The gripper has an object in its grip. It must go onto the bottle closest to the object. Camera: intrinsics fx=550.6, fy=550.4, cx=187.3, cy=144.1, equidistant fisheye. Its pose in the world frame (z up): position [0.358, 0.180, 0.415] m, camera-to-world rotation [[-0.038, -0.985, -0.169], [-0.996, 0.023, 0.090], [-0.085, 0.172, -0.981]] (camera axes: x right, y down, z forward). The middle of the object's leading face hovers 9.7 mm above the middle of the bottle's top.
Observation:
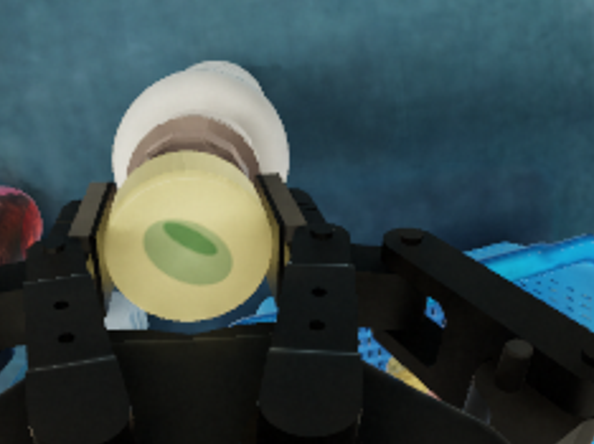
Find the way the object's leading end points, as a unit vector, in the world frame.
[0.11, 0.10, -0.99]
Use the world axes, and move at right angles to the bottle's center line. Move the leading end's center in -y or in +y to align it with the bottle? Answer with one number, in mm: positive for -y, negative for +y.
0
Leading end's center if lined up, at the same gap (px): (186, 206)
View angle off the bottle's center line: 16°
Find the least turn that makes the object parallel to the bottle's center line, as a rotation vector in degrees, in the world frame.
[-6, 6, 0]
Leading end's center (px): (186, 222)
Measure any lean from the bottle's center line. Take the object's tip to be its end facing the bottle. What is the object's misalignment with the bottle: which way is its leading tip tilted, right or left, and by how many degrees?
Left, 8 degrees
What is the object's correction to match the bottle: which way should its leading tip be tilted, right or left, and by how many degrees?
Right, 8 degrees
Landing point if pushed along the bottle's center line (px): (189, 211)
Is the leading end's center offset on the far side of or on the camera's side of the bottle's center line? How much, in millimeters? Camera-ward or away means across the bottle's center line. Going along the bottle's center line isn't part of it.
Far side, 4 mm
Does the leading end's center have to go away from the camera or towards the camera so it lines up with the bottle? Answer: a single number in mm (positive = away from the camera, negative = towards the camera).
-4
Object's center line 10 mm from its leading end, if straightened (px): (183, 234)
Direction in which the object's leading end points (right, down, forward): [-0.02, -0.27, 0.96]
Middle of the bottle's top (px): (189, 197)
